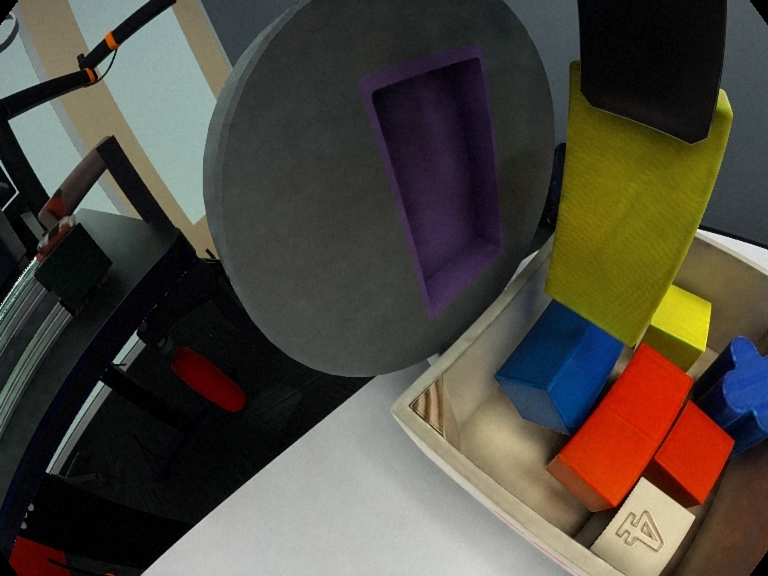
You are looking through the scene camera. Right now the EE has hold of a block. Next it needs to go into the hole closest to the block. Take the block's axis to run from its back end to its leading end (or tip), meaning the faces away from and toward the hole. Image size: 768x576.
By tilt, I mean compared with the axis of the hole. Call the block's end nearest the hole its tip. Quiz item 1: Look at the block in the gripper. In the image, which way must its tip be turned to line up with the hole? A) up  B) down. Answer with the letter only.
B
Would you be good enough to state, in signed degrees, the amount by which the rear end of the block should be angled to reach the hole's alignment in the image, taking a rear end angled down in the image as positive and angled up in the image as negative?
-3°
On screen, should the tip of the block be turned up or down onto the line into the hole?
down
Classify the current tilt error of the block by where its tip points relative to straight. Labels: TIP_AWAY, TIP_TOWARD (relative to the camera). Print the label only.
TIP_TOWARD
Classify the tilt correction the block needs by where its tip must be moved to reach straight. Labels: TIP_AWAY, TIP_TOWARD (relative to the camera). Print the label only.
TIP_AWAY
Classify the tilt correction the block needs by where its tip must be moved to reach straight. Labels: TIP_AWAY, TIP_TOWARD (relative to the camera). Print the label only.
TIP_AWAY
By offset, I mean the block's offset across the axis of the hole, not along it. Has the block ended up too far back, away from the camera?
Yes
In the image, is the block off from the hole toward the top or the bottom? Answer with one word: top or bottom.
top
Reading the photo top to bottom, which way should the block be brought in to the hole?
Toward the bottom
